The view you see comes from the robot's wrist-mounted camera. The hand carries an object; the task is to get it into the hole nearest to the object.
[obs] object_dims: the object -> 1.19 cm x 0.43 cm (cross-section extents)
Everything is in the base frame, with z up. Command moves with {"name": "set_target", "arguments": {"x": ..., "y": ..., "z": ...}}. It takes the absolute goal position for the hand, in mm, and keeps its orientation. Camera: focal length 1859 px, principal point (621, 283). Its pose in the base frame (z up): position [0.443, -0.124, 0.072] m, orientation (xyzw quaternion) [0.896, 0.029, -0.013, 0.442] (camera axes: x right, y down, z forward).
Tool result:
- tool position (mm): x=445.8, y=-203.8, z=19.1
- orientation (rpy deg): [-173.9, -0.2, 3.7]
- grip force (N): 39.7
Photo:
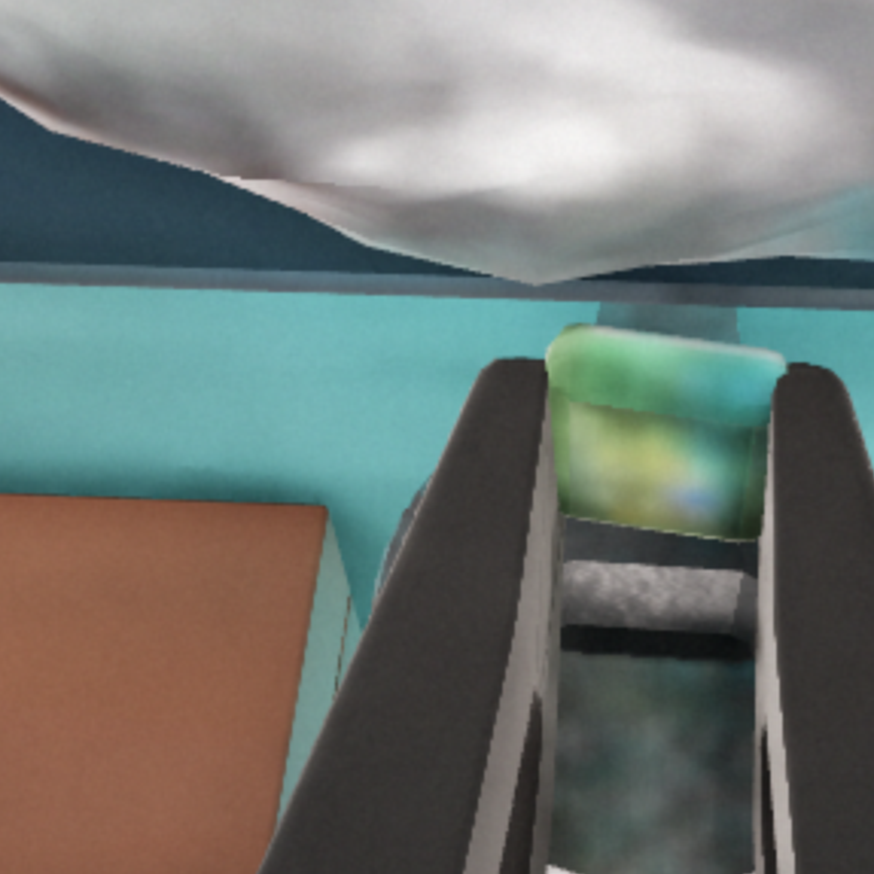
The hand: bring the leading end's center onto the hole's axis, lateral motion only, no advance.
{"name": "set_target", "arguments": {"x": 446.3, "y": -203.8, "z": 18.2}}
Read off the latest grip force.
39.7 N
